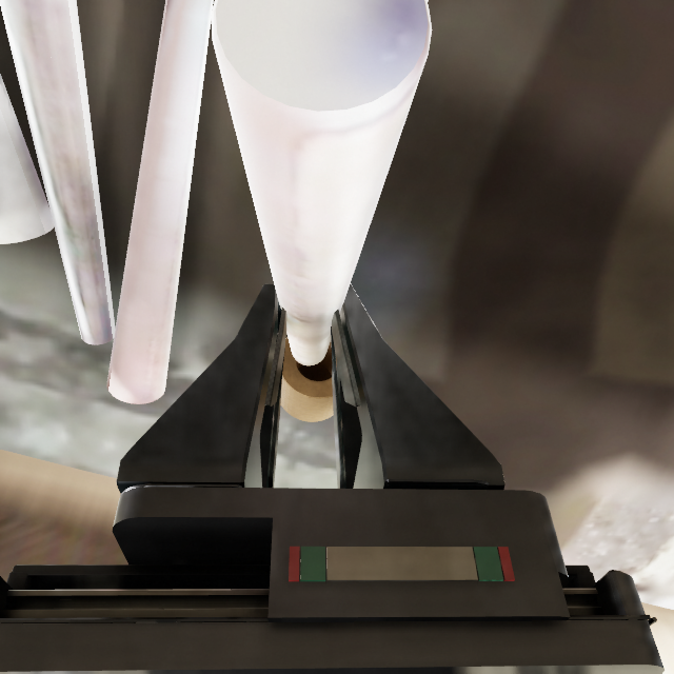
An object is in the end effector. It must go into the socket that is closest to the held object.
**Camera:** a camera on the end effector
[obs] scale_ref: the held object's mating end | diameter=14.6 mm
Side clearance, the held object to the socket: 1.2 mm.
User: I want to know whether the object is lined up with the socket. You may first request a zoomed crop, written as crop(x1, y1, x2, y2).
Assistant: crop(200, 270, 350, 420)
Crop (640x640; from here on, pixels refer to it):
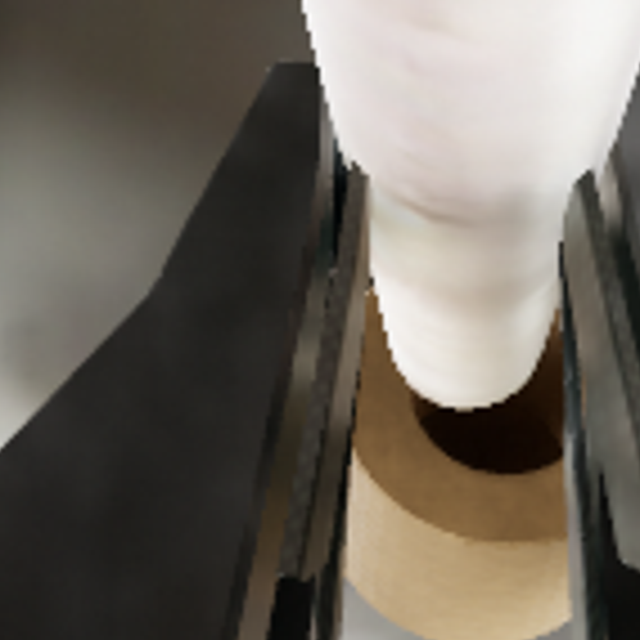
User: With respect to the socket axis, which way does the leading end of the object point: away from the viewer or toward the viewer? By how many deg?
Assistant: 11° away
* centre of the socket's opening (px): [504, 384]
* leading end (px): [466, 335]
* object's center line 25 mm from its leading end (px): [469, 266]
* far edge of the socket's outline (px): [523, 299]
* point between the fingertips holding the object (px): [472, 157]
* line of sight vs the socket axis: 22°
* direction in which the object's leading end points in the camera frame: [-0.05, 0.23, 0.97]
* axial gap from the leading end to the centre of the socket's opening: 7 mm
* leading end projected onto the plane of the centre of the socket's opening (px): [461, 364]
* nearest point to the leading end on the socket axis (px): [511, 356]
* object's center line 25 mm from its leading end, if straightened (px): [490, 211]
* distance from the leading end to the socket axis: 4 mm
